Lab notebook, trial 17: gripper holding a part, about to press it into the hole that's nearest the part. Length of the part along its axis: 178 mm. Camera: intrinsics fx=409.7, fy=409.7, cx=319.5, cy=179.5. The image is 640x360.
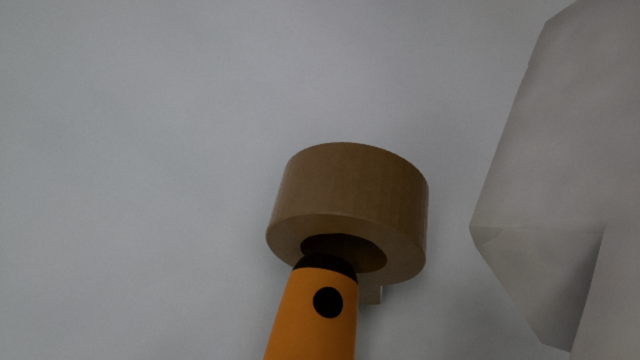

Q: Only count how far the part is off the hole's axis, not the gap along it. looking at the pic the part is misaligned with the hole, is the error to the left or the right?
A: to the left

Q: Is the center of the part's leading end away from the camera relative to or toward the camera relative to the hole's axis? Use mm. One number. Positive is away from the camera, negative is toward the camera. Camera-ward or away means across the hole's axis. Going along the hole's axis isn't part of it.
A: +6

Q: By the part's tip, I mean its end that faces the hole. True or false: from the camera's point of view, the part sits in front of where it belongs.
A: False
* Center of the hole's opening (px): (343, 254)
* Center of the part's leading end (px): (327, 263)
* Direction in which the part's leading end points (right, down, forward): [0.19, -0.81, 0.55]
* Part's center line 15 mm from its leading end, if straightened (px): (318, 309)
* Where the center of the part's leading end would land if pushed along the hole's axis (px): (328, 259)
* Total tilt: 0°
